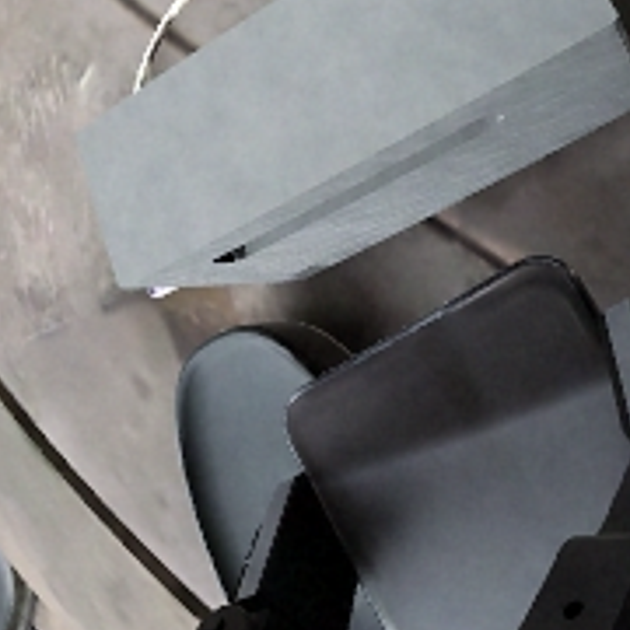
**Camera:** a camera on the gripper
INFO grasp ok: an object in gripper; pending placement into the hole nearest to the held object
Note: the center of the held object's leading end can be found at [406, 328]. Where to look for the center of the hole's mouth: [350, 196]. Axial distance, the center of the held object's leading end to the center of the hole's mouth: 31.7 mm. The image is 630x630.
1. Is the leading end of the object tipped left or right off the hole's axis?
Left

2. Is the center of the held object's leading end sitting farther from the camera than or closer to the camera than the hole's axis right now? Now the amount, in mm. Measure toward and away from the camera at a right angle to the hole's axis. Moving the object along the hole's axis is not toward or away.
Can't tell exactly from this view: probably between 12 mm closer and 2 mm farther. I'd look again from closer, or from another side.

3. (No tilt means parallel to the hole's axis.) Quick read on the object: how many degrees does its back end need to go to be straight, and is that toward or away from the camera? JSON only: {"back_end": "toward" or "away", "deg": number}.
{"back_end": "away", "deg": 7}
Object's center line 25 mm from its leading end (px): [464, 438]
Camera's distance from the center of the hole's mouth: 17.3 cm
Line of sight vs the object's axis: 80°
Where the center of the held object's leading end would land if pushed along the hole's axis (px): [346, 188]
